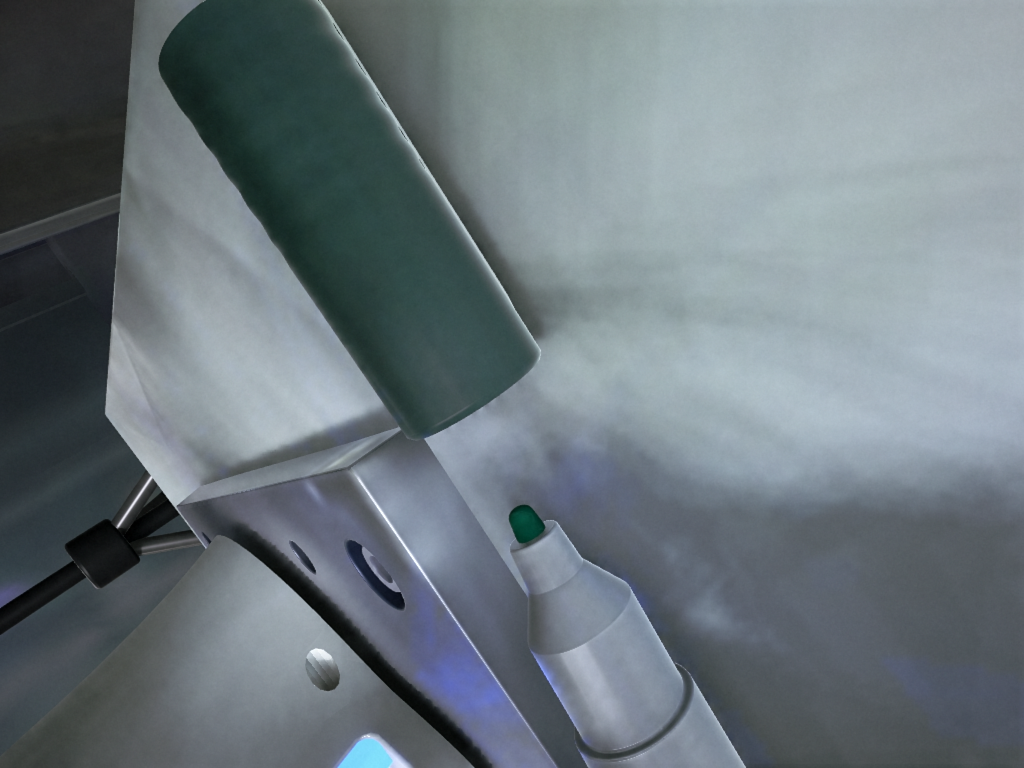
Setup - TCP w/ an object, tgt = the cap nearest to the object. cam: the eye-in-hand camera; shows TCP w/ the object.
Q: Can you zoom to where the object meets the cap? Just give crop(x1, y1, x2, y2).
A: crop(230, 260, 680, 710)
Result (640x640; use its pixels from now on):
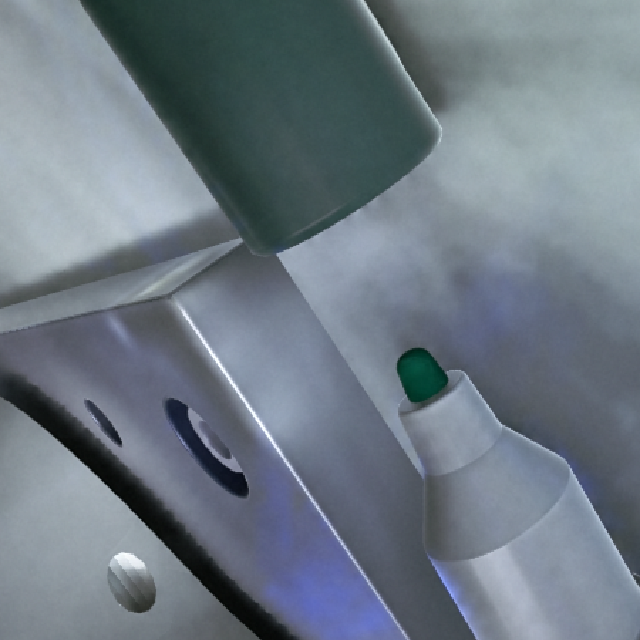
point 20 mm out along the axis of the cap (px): (487, 402)
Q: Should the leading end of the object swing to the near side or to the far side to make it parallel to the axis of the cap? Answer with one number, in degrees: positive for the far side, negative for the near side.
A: -4.9
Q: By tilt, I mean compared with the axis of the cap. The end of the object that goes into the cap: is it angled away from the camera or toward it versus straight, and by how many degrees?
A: Away from the camera, 4.9°
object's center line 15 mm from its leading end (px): (489, 494)
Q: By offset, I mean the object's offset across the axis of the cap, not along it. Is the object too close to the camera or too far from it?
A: Too far
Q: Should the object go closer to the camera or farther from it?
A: Closer
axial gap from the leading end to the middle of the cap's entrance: 16 mm
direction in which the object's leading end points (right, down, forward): [-0.49, -0.87, -0.07]
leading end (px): (407, 352)
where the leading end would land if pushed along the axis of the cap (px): (307, 202)
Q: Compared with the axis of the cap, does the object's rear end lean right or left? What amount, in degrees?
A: left, 3.5°
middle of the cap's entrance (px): (349, 193)
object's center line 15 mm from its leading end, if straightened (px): (494, 483)
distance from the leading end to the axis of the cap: 10 mm
